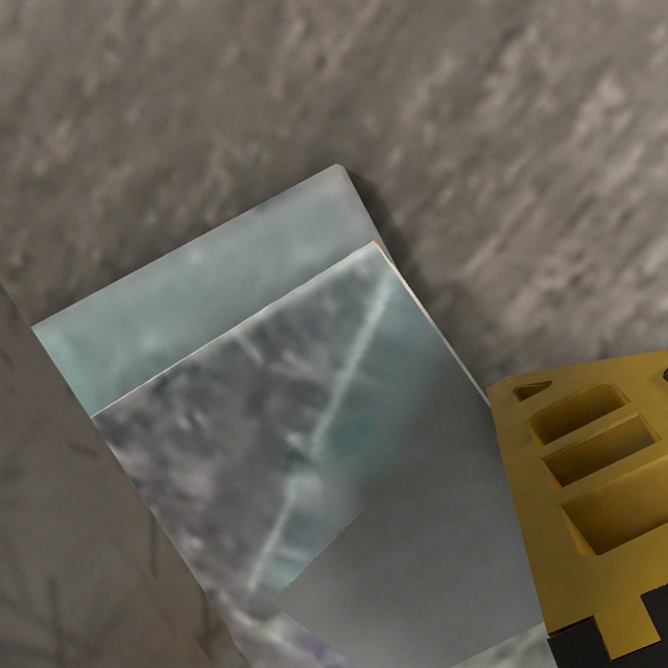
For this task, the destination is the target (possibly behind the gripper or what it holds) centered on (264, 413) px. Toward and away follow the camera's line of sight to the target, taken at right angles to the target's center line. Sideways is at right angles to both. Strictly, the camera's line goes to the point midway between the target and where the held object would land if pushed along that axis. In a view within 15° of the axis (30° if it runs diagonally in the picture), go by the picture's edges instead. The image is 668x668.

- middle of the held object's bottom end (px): (345, 508)
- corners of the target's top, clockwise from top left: (21, 332), (333, 154), (514, 497), (204, 636)
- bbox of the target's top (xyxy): [21, 154, 514, 636]
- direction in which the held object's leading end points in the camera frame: [0.14, -0.31, 0.94]
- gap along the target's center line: 11 mm

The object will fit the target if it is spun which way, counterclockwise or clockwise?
clockwise

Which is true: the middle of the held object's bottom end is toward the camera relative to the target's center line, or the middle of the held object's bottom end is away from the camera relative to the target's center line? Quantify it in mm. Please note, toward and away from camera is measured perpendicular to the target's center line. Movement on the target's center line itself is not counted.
away, 7 mm

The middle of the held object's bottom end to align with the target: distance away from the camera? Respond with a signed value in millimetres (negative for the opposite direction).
-7

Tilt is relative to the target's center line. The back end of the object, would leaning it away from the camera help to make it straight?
No

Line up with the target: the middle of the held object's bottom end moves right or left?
left

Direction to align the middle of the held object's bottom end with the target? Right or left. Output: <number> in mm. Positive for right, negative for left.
-20
